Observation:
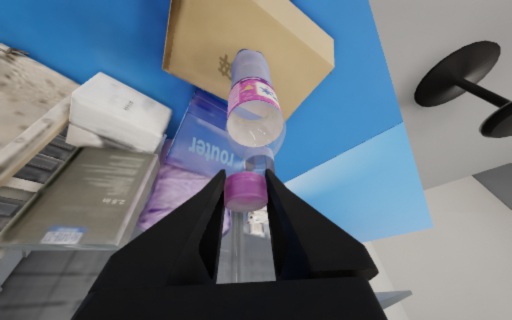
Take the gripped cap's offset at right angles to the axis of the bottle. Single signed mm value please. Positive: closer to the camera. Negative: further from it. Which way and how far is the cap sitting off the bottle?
6
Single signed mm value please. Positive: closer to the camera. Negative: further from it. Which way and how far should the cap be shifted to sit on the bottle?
-6
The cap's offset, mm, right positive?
-12 mm
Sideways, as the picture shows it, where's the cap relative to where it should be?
Too far left
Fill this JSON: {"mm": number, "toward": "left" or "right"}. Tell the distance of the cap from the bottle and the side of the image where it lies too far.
{"mm": 12, "toward": "left"}
